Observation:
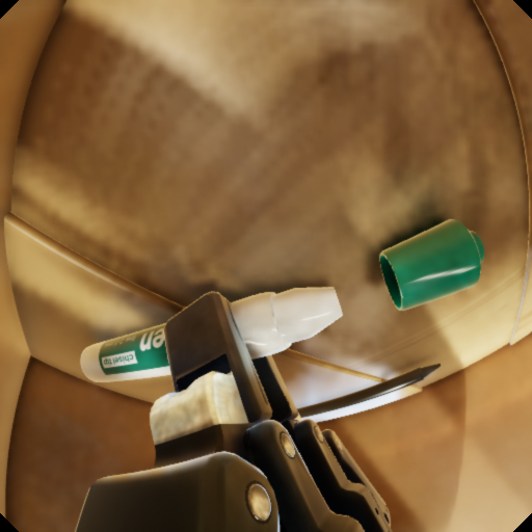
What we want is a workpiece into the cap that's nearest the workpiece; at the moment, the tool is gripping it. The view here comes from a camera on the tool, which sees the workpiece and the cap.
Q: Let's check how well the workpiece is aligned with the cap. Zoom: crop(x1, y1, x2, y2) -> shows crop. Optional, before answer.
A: crop(230, 140, 460, 370)
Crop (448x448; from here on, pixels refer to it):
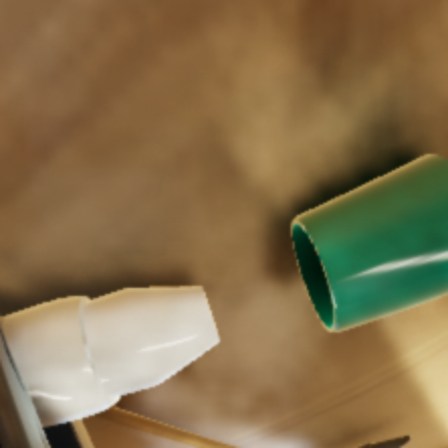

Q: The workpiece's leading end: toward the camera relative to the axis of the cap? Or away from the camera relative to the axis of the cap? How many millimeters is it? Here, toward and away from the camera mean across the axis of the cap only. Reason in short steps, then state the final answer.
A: Leading end at [211, 313], cap at [312, 276]
Gap along the axis ≈ 14.7 mm
Pushed straight in, it lands at [308, 278]
Its miss has a component of 4.4 px away from the camera
Scale that way ≈ 1.46 px/mm
Offset = 4.4 / 1.46 = 3.0 mm
Final answer: away, 3.0 mm

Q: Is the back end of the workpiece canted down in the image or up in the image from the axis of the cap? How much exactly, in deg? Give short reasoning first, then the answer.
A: Leading end at [211, 313]
20 mm back along its center line: [79, 356]
If it were straight, that would be at [79, 356]
The difference has a component of 0.1 px up in the image
At about 6.81 px/mm, that's 0.1 / 6.81 = 0.0 mm
Its back end leans asin(0.0 / 20) = 0° that way
Final answer: 0°
